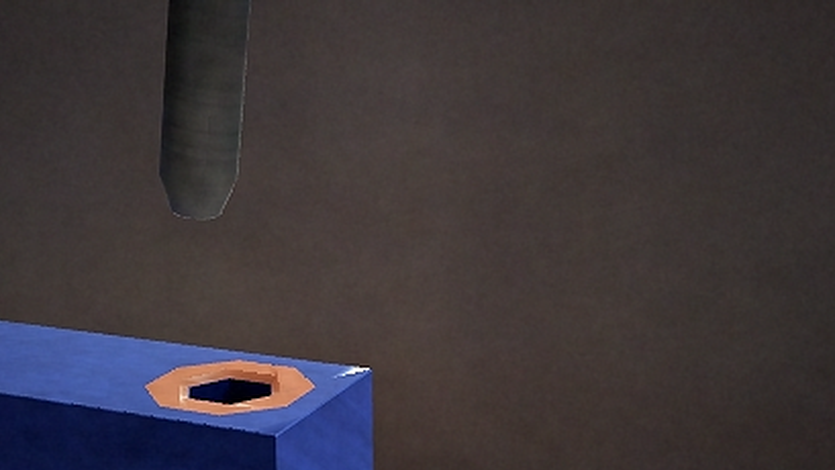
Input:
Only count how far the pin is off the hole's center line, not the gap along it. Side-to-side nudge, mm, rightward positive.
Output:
3.6 mm
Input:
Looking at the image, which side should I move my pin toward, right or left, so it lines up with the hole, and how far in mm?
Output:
Right, 3.6 mm
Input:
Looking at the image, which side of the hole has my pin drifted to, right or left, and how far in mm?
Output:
Left, 3.6 mm
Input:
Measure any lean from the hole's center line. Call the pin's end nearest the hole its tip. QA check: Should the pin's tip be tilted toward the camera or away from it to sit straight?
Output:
The tip should be tilted 5.0° toward the camera.
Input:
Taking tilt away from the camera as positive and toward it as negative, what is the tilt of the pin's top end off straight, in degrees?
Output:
-5.0°
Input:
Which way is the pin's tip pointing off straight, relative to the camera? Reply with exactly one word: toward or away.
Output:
away
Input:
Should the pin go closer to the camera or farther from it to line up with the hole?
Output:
Farther
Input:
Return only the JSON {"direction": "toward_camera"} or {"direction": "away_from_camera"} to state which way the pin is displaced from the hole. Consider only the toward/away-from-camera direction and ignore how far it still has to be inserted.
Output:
{"direction": "toward_camera"}
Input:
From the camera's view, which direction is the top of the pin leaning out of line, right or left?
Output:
Right
